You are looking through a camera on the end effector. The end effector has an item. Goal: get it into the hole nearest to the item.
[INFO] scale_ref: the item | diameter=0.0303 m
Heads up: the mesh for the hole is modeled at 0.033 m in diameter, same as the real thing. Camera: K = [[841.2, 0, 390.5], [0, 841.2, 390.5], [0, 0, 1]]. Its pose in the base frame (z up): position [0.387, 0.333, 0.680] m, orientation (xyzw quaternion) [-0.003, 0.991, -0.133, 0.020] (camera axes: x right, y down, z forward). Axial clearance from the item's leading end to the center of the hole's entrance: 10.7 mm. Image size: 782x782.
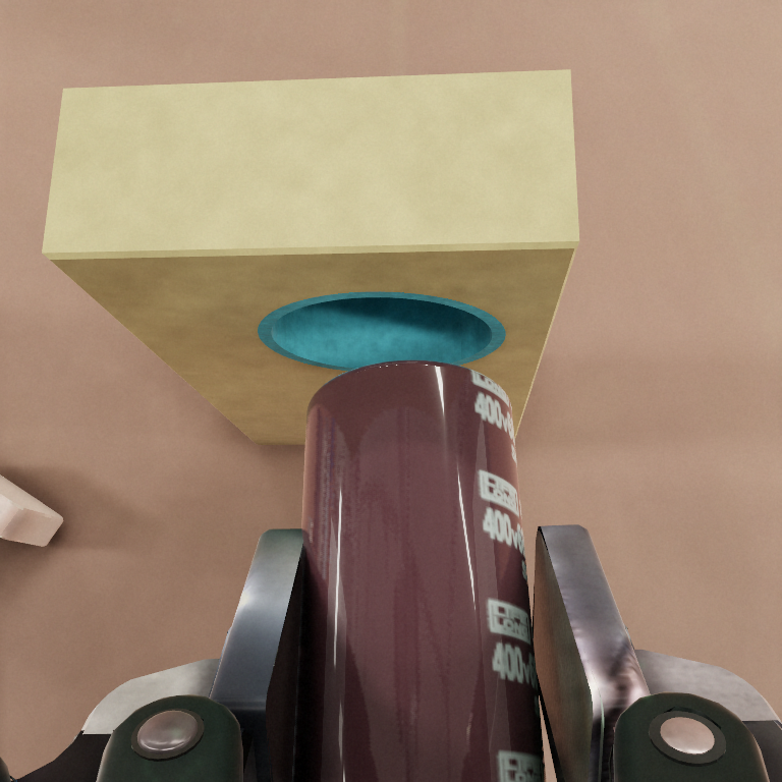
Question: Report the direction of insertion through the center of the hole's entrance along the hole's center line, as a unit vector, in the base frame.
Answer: [0.00, -1.00, 0.00]
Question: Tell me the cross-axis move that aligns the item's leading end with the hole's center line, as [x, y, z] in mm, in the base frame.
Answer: [4.1, 0.0, 1.7]
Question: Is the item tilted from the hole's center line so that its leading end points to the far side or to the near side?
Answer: far side
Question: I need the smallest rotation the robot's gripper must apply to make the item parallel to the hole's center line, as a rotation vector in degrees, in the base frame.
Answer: [-14, 0, -2]
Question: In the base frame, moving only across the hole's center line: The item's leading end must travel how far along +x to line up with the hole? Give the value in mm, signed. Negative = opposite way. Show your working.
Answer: Move right ≈ -4.2 mm, along [-1.00, 0.00, -0.04]
Move to the far side ≈ -1.6 mm, along [0.04, 0.00, -1.00]
x: -4.2 × -1.0 + -1.6 × 0.04 = 4.1 mm
Answer: 4.1
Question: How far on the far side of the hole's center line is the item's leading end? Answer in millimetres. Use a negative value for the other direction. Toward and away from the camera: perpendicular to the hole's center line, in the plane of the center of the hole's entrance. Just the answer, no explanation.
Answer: 1.6
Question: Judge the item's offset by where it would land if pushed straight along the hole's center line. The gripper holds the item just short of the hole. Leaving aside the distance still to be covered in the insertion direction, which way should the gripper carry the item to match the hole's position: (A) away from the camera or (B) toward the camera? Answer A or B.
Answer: B
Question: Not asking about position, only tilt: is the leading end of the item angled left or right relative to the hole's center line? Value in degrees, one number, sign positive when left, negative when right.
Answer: 1
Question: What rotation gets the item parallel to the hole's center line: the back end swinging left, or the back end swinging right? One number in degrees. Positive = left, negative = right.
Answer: 1
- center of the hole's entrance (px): x=381, y=338
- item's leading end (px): x=408, y=409
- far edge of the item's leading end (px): x=407, y=453
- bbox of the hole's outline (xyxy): [271, 297, 492, 369]
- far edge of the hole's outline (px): x=383, y=369
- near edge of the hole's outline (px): x=380, y=297
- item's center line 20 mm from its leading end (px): x=412, y=537
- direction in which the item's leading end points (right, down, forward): [-0.01, -0.87, 0.49]
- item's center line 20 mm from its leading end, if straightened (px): x=408, y=545
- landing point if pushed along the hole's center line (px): x=409, y=341
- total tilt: 14°
